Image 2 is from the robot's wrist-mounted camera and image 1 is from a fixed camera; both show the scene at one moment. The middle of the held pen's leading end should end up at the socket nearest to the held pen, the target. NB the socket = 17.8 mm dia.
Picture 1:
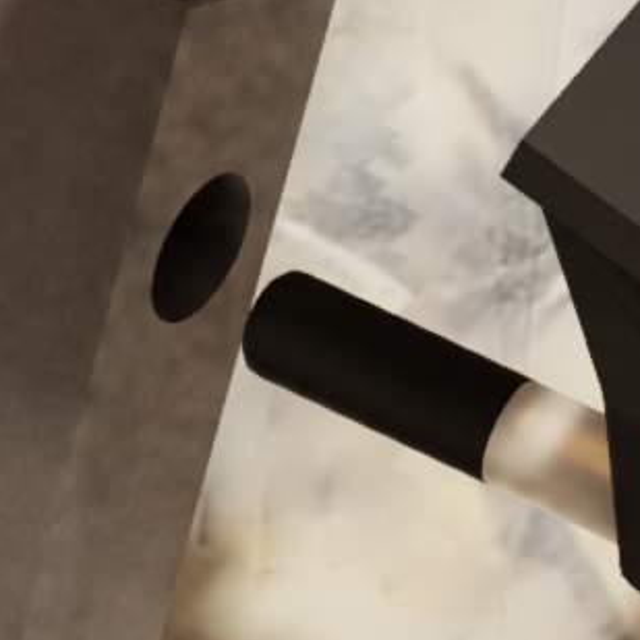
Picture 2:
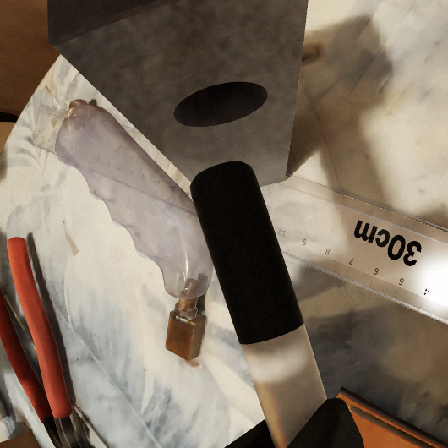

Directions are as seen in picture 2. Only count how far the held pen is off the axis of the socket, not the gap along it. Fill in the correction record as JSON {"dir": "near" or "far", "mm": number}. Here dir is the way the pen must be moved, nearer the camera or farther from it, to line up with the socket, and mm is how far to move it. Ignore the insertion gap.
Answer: {"dir": "near", "mm": 2}

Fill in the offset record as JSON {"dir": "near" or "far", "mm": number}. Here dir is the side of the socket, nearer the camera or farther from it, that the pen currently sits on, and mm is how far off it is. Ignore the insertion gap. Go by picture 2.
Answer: {"dir": "far", "mm": 2}

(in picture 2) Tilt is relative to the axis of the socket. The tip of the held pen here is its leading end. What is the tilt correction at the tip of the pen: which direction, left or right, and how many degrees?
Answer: Right, 5°
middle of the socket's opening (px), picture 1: (201, 248)
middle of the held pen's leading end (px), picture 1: (265, 316)
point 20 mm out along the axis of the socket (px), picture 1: (351, 324)
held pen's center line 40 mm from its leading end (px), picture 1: (589, 468)
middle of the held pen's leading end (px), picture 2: (218, 171)
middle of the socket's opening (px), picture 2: (221, 106)
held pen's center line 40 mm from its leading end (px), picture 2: (287, 380)
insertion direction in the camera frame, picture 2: [-0.23, -0.96, 0.15]
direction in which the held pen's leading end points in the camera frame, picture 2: [-0.31, -0.94, 0.15]
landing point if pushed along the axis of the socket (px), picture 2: (205, 115)
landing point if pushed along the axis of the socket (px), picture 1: (179, 272)

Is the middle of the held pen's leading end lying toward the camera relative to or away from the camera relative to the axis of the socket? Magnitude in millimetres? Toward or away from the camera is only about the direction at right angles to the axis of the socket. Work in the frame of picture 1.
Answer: toward, 2 mm

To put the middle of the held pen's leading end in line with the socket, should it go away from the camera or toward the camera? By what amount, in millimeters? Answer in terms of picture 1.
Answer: away, 2 mm

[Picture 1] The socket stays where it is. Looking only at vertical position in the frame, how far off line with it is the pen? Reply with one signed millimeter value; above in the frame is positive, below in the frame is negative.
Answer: -3 mm

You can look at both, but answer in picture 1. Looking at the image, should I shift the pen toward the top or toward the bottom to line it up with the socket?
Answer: Shift it toward the top of the image.
